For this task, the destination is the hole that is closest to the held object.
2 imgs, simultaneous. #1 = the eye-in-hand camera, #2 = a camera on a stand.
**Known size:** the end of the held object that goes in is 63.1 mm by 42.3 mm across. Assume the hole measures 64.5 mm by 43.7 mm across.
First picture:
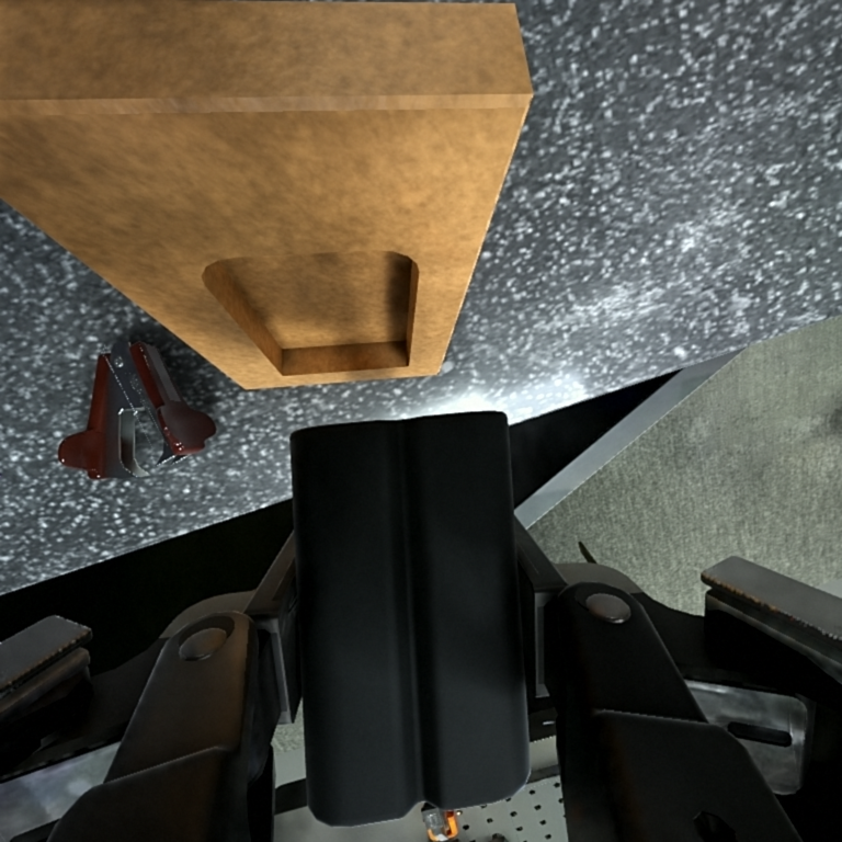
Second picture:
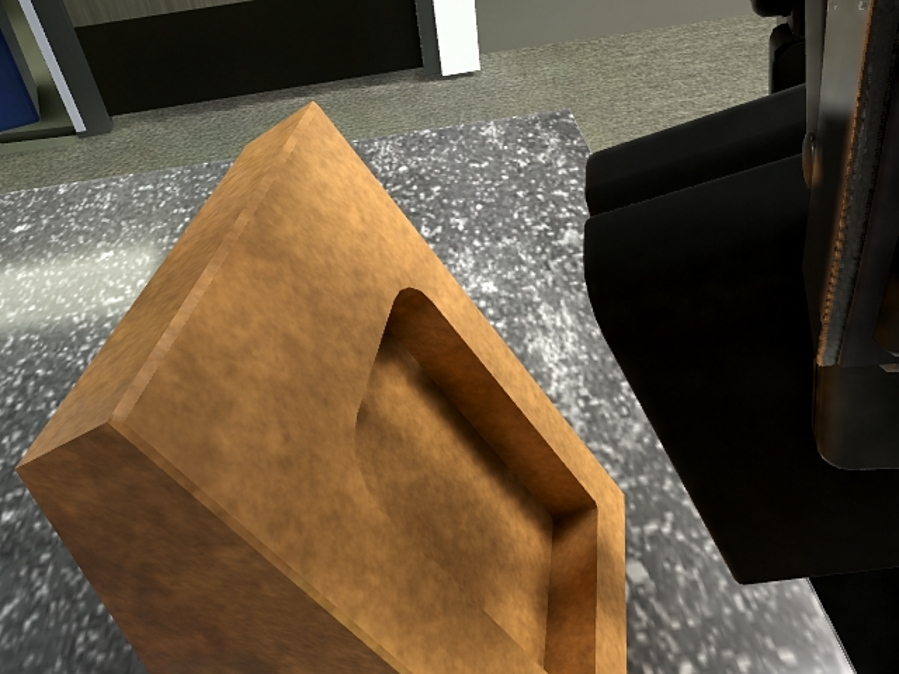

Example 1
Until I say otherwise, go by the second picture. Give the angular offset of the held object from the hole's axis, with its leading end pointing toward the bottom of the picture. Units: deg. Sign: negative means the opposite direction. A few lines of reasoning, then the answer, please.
Leading end at x=658, y=363
20 mm back along its center line: x=788, y=326
If it were straight, that would be at x=783, y=315
The difference has a component of 11.0 px toward the bottom of the picture
At about 6.8 px/mm, that's 11.0 / 6.8 = 1.6 mm
Its tail end leans asin(1.6 / 20) = 5° that way, so its leading end points toward the top of the picture
So: -5
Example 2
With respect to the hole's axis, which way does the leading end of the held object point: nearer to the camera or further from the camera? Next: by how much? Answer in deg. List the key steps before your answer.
If it were straight, the held object would be seen about 75° from end-on
It's seen about 79° from end-on
Its tail end leans 79 - 75 = 4° further from the camera, so its leading end points nearer to the camera
So: 4° nearer
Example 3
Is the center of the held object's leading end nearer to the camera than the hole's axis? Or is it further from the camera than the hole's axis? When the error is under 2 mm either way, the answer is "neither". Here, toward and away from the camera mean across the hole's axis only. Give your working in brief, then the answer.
The second picture: leading end at x=658, y=363, hole at x=498, y=490
The first picture: leading end at x=398, y=430, hole at x=332, y=330
Let g be the gap along the axis, d the offset away from the second picture's camera, and s the offset downward in the second picture
s ≈ -10.1 mm
In the second picture it looks 30.5 mm out along the axis: 0.88 g + 0.47 d + 0.02 s = 30.5
In the first picture it looks 15.0 mm across the axis (right is positive): 0.84 d - 0.55 s = 15.0
Solving: g = 28.9 mm, d = 11.2 mm
So: further
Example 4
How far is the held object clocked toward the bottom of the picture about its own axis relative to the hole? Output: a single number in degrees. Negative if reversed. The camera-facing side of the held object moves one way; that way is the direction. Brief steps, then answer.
Across its leading end, its midline runs from x=579, y=207 to x=721, y=487
Matched to the hole, that would run from x=579, y=205 to x=721, y=489
So it's rolled about 1° toward the bottom of the picture
So: 1
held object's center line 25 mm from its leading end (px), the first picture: x=408, y=530
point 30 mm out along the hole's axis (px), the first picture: x=339, y=441
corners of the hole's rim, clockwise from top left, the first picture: x=182, y=259, x=422, y=248, x=409, y=366, x=282, y=376
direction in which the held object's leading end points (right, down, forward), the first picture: [-0.10, -0.99, 0.10]
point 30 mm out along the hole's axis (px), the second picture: x=672, y=430
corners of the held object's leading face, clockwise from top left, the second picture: x=582, y=138, x=709, y=404, x=734, y=589, x=576, y=297
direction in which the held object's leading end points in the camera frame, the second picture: [-0.87, 0.29, 0.40]
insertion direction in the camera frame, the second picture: [-0.81, 0.37, 0.45]
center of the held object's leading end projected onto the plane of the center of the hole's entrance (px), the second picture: x=505, y=422
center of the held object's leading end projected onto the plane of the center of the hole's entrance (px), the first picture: x=388, y=326
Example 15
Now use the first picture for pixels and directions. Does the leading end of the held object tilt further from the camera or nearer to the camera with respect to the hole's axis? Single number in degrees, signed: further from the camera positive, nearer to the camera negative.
-6
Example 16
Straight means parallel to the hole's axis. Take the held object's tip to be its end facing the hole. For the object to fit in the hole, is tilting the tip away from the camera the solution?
Yes
